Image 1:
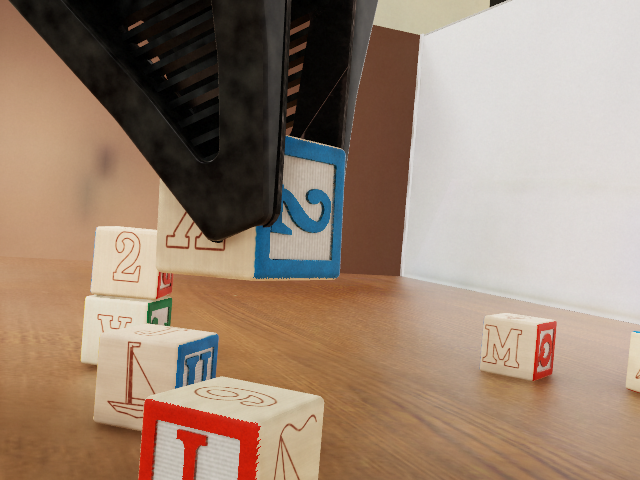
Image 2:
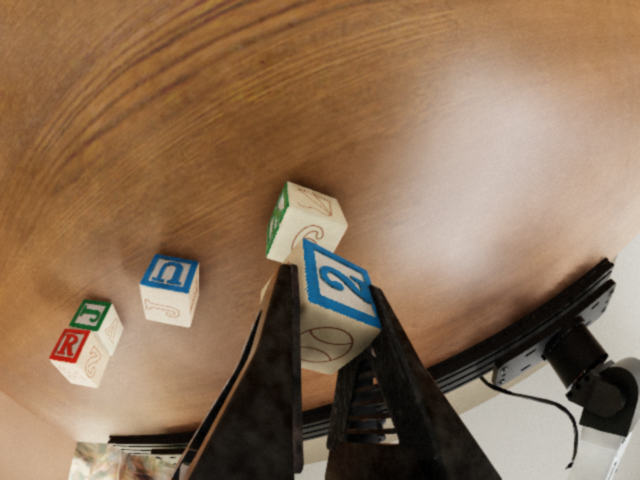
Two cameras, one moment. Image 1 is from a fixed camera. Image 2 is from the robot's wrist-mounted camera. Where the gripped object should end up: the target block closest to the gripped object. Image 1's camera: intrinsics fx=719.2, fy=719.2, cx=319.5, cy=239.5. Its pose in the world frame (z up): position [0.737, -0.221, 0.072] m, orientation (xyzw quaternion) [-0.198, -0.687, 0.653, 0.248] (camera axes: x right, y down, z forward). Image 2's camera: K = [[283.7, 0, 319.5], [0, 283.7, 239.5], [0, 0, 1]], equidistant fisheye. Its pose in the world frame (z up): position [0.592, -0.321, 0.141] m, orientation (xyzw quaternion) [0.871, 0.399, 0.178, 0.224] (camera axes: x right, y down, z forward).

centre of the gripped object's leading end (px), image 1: [248, 276]
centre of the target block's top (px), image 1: [238, 395]
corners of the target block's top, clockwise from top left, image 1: [141, 395], [220, 374], [326, 395], [260, 422]
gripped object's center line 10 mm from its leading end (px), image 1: [251, 231]
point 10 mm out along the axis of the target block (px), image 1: [241, 351]
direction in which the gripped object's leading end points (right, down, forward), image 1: [-0.05, 1.00, -0.01]
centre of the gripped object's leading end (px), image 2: [313, 280]
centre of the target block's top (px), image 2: [306, 242]
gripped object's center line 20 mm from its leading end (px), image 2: [318, 321]
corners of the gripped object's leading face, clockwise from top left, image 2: [302, 234], [368, 269], [322, 315], [259, 290]
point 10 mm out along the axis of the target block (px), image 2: [308, 255]
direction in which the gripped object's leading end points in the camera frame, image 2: [-0.10, -0.56, 0.82]
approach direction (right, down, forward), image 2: [-0.13, -0.53, 0.84]
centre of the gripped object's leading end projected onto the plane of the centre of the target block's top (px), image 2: [306, 242]
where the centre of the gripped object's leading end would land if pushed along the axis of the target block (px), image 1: [239, 396]
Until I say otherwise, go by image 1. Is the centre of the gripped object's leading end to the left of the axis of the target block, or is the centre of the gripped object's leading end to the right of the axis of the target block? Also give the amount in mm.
right, 0.3 mm
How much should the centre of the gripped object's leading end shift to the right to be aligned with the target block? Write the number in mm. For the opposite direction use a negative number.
-0.3
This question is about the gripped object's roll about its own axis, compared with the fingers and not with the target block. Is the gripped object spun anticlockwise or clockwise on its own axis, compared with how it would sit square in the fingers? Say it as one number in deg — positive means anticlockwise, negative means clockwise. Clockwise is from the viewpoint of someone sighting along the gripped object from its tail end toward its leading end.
-11.6
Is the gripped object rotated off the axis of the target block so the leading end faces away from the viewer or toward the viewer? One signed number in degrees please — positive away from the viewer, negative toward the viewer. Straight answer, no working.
-2.1
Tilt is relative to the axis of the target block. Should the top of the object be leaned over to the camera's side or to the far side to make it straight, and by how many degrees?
To the camera's side, 2.1 degrees.
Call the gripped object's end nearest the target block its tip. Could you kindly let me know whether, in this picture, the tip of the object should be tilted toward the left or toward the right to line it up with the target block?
The tip should be tilted toward the left.
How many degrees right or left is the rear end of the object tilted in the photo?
1.7° left.
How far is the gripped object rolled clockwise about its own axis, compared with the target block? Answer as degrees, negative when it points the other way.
10.6
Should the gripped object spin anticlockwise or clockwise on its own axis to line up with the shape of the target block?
anticlockwise
